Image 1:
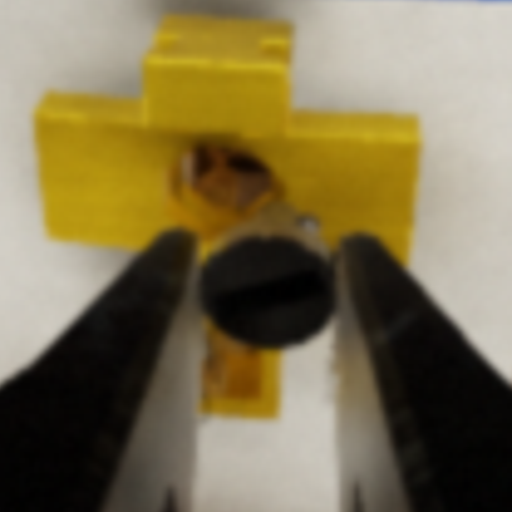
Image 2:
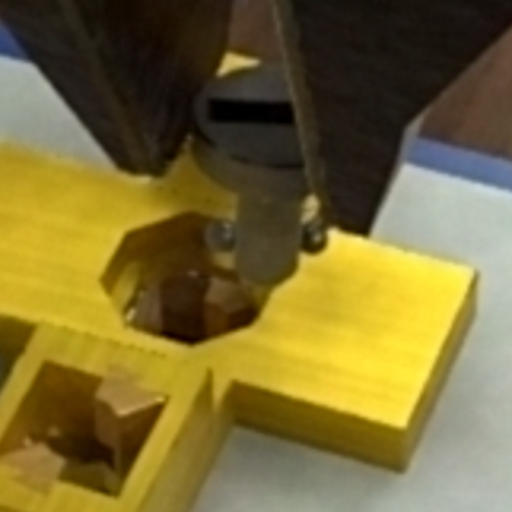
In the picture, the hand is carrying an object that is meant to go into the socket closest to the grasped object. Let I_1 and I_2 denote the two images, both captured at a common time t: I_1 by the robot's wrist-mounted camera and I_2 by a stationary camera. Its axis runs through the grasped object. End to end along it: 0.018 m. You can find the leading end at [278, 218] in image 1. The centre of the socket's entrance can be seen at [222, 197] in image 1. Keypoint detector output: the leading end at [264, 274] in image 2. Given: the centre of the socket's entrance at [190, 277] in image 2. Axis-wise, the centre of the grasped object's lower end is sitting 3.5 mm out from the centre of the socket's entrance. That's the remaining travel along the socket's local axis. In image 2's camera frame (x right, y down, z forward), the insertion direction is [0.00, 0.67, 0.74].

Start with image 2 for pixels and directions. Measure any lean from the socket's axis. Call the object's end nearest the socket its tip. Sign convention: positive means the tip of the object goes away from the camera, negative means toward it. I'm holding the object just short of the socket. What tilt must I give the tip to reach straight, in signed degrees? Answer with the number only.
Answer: 8
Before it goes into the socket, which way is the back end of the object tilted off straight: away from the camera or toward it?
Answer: The back end is tilted 8° away from the camera.
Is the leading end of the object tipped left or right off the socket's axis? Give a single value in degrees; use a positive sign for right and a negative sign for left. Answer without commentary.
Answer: -4
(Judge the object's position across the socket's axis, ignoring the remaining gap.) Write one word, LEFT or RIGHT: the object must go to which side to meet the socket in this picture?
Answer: LEFT
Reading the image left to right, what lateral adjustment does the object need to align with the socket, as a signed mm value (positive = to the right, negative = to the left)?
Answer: -6.7 mm
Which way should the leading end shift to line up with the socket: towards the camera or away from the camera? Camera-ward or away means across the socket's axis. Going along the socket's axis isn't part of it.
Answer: away
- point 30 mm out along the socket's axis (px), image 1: [182, 361]
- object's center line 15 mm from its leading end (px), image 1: [270, 279]
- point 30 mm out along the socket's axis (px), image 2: [178, 39]
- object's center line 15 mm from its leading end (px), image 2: [274, 143]
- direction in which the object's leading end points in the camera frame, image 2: [-0.06, 0.76, 0.65]
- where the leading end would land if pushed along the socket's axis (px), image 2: [265, 300]
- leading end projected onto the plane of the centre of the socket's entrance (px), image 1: [280, 202]
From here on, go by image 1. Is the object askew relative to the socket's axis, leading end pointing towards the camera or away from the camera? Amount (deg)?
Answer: away, 9°
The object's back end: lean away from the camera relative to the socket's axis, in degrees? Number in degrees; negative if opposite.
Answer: -9
